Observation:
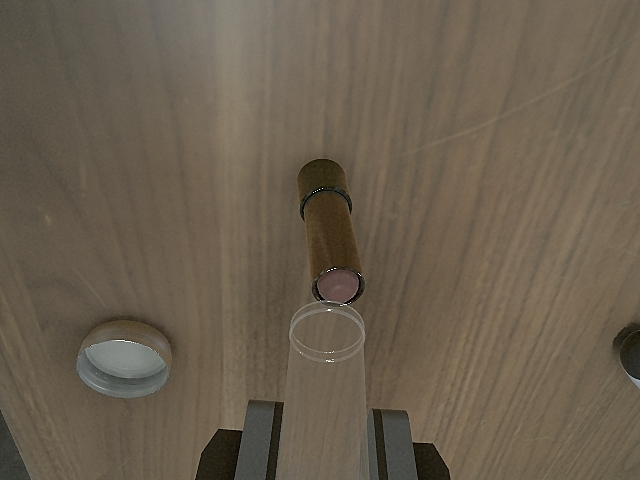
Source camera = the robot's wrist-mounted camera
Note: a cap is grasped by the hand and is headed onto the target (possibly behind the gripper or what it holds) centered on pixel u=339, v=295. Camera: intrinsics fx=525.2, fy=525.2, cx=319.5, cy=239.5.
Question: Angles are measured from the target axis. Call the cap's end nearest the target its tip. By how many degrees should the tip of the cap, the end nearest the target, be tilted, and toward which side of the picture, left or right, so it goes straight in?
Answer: 6° to the left

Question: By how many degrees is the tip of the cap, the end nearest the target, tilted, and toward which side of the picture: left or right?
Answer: 6° to the right

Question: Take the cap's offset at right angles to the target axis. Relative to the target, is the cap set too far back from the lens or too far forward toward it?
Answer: Too far forward toward the lens, 4.8 mm.

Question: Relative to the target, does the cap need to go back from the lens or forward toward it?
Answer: Back from the lens, 4.8 mm.

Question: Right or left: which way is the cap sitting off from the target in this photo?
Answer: left

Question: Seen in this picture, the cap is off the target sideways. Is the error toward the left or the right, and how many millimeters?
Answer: Toward the left, 4.3 mm
